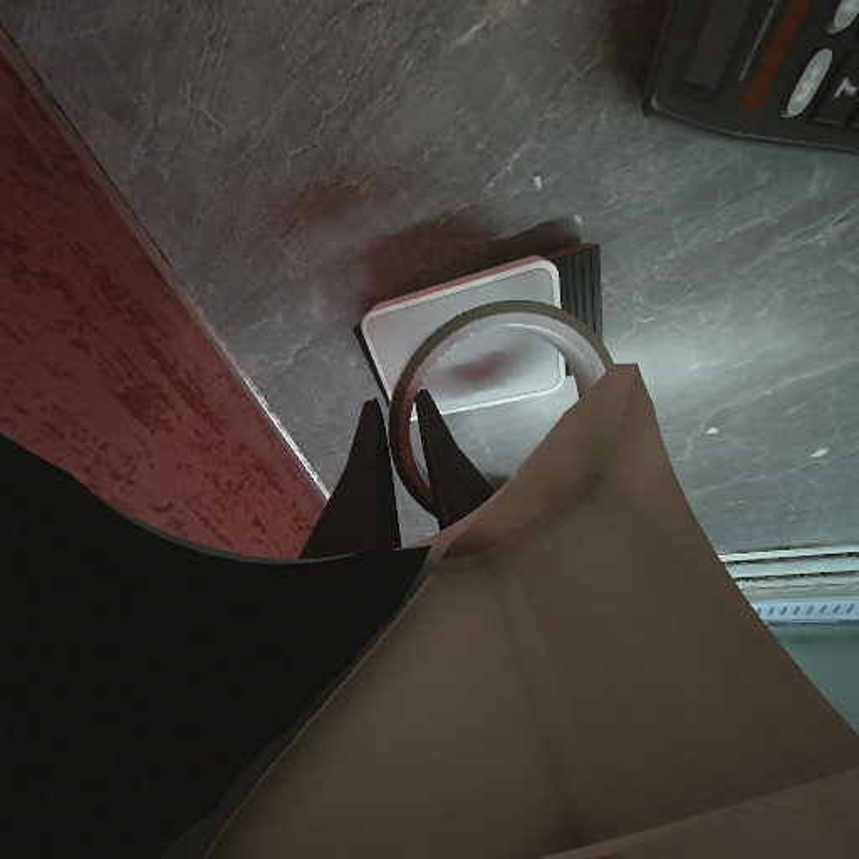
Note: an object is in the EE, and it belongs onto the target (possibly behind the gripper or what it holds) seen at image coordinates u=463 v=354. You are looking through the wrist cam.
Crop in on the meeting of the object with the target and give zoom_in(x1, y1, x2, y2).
zoom_in(200, 180, 680, 660)
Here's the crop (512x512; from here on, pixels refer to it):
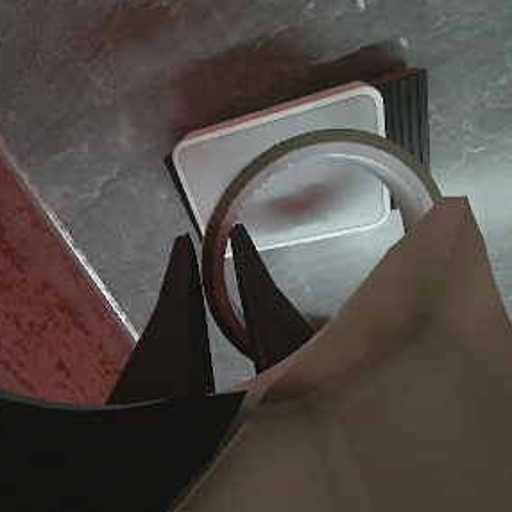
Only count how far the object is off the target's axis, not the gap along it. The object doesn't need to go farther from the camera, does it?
No, it doesn't.
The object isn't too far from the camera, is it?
Yes, it is.
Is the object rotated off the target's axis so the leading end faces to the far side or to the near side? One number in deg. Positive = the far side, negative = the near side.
16
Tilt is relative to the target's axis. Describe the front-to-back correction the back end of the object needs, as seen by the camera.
Leaning away from the camera
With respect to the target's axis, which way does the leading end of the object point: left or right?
left
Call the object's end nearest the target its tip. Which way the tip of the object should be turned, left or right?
It should be turned to the right.
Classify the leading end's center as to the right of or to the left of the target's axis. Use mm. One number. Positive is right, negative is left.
14
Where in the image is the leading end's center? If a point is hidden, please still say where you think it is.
x=315, y=255
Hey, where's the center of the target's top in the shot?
x=281, y=186
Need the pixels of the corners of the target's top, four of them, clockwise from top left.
x=164, y=145, x=383, y=78, x=392, y=226, x=212, y=261
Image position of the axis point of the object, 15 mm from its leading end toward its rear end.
x=329, y=266
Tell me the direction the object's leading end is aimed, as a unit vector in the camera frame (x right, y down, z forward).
[-0.12, -0.28, 0.95]
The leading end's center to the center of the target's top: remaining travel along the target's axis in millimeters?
Can't tell exactly from this far: probably 43 to 60 mm. A closer look would settle it.
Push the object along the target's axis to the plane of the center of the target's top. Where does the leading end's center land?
x=310, y=208
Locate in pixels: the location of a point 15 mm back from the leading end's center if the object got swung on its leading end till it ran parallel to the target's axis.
x=318, y=277
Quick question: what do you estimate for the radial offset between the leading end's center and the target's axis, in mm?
19 mm
